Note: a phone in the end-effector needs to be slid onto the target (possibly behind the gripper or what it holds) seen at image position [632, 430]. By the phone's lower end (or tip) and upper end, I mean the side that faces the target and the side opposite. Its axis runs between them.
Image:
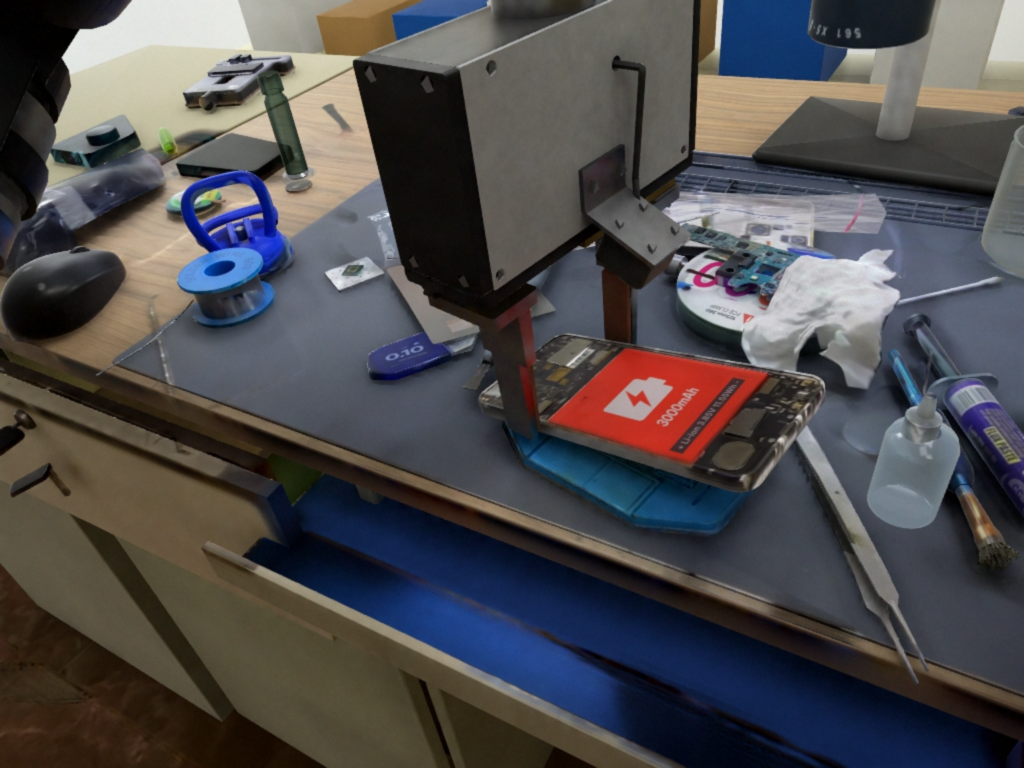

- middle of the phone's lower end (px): (637, 404)
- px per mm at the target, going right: 2.0
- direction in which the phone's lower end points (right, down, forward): [0.27, 0.82, 0.50]
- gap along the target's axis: 20.2 mm
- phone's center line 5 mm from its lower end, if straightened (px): (637, 396)
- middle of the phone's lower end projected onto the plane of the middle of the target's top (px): (637, 435)

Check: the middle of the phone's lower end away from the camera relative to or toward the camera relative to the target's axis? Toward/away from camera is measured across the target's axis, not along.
toward

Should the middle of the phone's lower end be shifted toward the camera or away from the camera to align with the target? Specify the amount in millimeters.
away, 3.9 mm

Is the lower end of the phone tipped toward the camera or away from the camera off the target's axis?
toward

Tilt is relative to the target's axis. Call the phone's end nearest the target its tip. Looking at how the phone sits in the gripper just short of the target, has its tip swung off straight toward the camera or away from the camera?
Its tip has swung 6° toward the camera.

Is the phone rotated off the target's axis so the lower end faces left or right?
right

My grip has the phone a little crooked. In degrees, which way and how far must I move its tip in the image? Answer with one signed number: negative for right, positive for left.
10°
